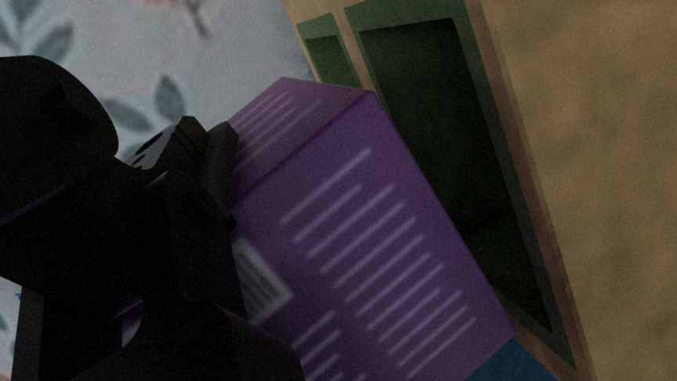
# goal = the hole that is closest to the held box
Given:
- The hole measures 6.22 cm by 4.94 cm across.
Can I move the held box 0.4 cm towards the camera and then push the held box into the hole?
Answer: No. Tilt the held box's rear end 12° up in the image, pivoting on its leading end. Twist it 4° counterclockwise, as seen from its rear end. Then make that move, and guide it straight in.
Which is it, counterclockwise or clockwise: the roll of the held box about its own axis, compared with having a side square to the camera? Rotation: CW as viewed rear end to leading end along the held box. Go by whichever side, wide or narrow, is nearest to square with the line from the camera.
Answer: clockwise
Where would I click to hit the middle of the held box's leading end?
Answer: (393,194)
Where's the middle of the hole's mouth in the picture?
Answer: (445,167)
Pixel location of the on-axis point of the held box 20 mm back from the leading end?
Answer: (325,252)
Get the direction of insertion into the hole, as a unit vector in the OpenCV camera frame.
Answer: [0.89, -0.46, 0.03]
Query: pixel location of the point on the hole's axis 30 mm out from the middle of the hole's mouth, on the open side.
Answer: (321,231)
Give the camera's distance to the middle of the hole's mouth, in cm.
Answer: 11.2 cm
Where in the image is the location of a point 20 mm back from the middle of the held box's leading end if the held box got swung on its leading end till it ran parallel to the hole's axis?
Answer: (314,235)
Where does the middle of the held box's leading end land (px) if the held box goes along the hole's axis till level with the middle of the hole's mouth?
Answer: (440,170)
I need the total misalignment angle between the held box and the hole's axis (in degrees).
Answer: 13
